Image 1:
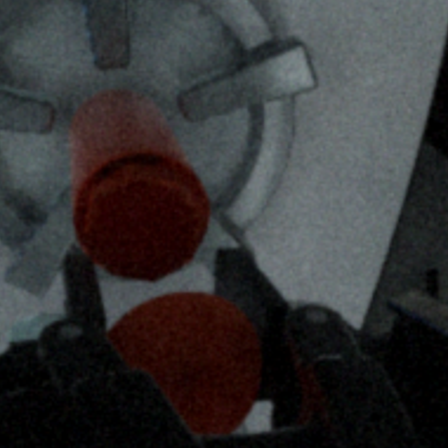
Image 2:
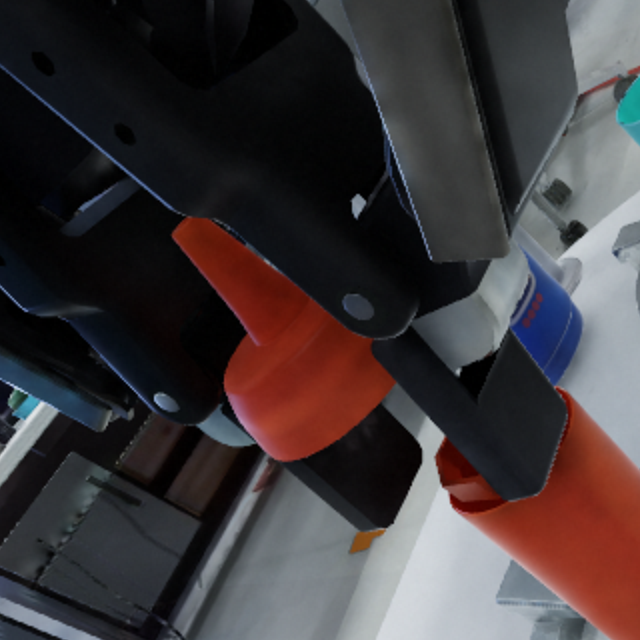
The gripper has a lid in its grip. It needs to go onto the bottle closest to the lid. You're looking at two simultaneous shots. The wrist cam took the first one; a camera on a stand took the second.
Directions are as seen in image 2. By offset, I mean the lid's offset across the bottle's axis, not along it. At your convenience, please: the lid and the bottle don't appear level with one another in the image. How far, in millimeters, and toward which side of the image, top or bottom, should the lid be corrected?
Toward the top, 8 mm
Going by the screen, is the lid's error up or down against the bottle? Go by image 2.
The error is down on the screen.
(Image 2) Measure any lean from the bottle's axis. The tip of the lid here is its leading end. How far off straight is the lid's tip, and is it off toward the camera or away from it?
4.6°, away from the camera
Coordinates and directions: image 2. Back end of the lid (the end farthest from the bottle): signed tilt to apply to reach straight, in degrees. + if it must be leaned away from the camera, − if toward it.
4.6°
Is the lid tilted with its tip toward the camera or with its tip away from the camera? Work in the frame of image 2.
It's tilted 4.6° with its tip away from the camera.
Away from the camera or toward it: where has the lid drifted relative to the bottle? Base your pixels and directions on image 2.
Toward it
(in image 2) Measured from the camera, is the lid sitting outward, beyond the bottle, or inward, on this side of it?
Inward
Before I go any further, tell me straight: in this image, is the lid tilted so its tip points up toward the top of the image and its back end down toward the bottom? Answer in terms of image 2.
No
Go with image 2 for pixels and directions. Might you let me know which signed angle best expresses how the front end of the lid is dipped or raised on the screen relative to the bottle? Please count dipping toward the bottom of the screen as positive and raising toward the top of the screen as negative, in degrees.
+3.4°
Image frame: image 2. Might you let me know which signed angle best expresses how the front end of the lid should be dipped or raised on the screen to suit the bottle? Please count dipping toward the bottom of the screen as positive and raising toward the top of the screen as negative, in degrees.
-3.4°
